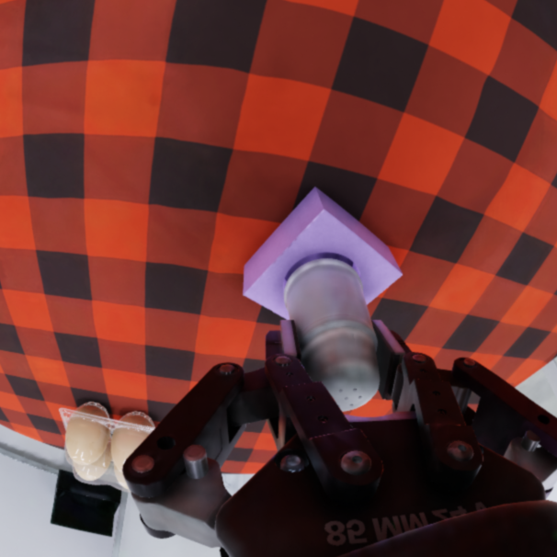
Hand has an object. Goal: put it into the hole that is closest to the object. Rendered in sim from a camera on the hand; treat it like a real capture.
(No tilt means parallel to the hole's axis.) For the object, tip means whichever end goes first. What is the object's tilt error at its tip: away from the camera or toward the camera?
The tip is off by 5° away from the camera.

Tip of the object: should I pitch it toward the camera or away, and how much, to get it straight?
Toward, 5°
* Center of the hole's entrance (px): (322, 285)
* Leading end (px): (323, 292)
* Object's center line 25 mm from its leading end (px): (330, 321)
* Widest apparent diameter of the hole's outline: 79 px
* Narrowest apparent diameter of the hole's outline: 61 px
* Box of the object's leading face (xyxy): [283, 257, 361, 323]
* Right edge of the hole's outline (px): (361, 277)
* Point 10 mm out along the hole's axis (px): (325, 297)
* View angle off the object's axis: 35°
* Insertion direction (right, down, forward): [0.01, -0.71, 0.70]
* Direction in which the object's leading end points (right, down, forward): [0.03, -0.64, 0.76]
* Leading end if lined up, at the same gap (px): (324, 292)
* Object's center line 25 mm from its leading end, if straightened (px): (330, 325)
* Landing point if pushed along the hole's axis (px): (321, 286)
